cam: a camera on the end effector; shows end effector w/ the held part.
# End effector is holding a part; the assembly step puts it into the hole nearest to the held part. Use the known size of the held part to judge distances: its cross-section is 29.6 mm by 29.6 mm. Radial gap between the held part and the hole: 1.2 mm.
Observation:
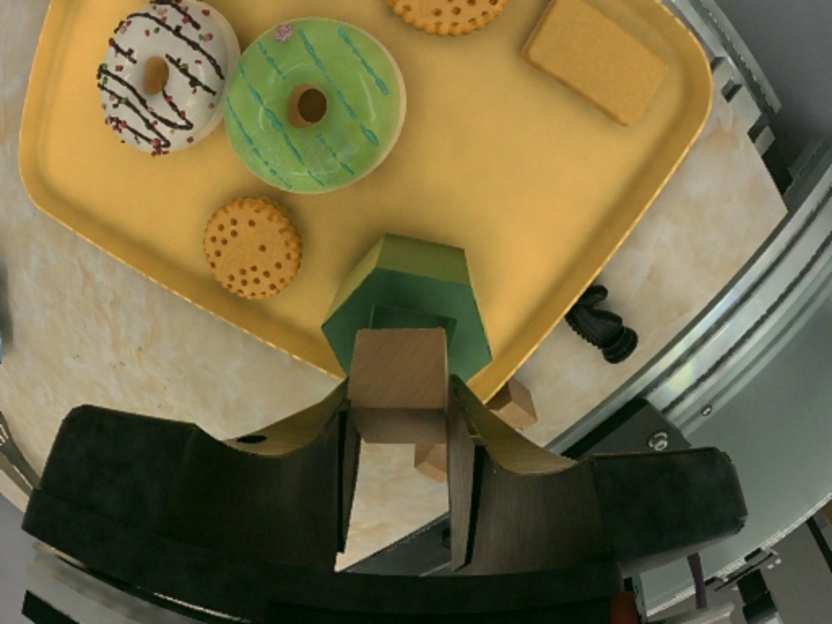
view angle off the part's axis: 56.4°
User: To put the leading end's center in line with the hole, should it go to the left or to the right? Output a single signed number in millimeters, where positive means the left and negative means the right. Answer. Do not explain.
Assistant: -0.5
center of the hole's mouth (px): x=407, y=345
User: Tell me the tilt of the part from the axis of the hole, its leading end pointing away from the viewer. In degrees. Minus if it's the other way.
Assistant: -20.5
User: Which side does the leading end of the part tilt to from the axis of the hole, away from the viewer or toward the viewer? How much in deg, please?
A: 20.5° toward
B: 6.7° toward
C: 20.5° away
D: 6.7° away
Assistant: A
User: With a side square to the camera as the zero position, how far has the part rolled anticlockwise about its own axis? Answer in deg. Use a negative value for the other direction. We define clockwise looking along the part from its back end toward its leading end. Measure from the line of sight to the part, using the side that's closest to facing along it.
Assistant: 9.2
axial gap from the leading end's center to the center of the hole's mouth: 10.7 mm
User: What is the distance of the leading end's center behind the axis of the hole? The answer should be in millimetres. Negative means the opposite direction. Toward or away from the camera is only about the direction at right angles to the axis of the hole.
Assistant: -4.5
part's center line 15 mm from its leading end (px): x=402, y=389
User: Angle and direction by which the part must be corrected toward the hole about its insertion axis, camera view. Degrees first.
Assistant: 16.2° clockwise
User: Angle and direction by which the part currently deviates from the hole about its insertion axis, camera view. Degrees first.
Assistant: 16.2° counterclockwise
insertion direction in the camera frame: [0.04, -0.50, 0.87]
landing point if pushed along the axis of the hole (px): x=407, y=336
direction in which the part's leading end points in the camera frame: [0.05, -0.77, 0.64]
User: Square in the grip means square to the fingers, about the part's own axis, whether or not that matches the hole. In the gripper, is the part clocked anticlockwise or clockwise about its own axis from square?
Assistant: anticlockwise
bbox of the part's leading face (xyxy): [356, 326, 448, 373]
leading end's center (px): x=405, y=352
